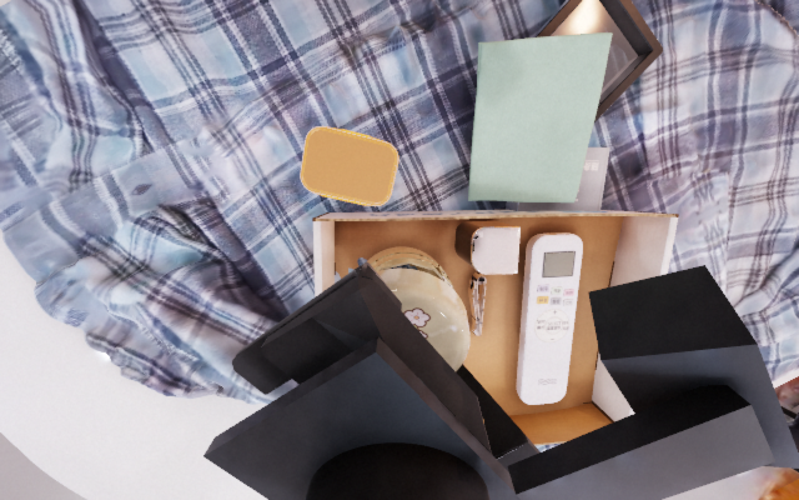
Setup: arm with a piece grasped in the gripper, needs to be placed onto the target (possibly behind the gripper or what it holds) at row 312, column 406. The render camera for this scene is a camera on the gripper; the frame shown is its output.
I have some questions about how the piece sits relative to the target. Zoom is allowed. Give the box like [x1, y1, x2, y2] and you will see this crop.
[280, 190, 530, 440]
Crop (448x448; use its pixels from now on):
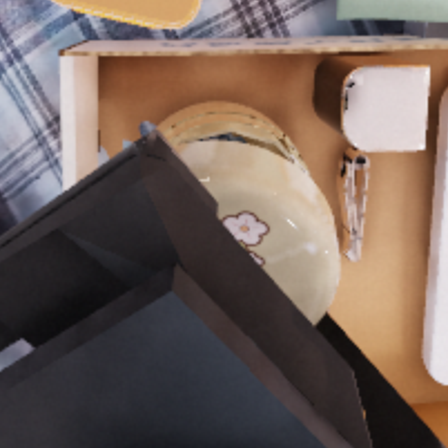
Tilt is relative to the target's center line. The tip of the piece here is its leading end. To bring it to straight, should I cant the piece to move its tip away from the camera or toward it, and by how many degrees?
Tip away from the camera, 12°
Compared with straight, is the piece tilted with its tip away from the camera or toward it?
It's tilted with its tip toward the camera.
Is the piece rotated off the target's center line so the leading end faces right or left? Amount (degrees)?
Right, 14°
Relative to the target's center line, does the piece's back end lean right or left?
Left
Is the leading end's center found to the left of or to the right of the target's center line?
Left
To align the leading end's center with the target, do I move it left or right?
Right
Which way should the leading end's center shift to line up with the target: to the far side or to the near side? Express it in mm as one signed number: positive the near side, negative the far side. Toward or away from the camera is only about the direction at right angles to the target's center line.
-3.1
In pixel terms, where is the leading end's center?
(221, 237)
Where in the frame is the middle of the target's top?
(226, 219)
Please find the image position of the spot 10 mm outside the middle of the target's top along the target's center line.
(229, 231)
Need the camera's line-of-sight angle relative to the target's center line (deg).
25°
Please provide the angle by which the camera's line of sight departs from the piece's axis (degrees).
41°
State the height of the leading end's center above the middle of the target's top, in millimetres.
18.9 mm
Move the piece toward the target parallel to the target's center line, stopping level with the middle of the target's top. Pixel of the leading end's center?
(216, 214)
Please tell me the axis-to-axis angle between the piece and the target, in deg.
18°
